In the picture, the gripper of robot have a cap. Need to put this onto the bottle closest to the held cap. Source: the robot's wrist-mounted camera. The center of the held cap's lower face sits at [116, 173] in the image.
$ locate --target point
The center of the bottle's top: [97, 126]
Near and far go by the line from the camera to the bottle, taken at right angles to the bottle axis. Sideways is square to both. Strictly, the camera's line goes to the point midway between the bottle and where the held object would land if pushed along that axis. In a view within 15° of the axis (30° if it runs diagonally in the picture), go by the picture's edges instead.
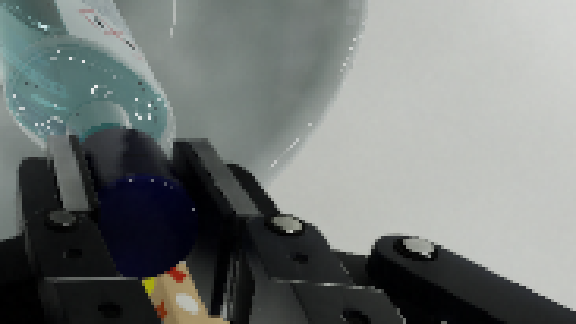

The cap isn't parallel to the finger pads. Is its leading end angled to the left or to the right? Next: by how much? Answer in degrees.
0°
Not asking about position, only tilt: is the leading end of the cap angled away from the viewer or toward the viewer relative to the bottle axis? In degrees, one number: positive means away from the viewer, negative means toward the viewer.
13
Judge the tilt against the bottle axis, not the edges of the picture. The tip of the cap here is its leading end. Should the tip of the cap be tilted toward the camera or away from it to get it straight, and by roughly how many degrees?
Toward the camera, 13°
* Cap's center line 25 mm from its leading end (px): [137, 227]
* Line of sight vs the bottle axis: 38°
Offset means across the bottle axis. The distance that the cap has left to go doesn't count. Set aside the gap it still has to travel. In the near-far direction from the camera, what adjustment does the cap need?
Move it nearer the camera.
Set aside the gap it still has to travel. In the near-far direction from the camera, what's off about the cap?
It's too far from the camera.
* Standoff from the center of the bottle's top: 13.5 mm
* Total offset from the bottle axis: 4.4 mm
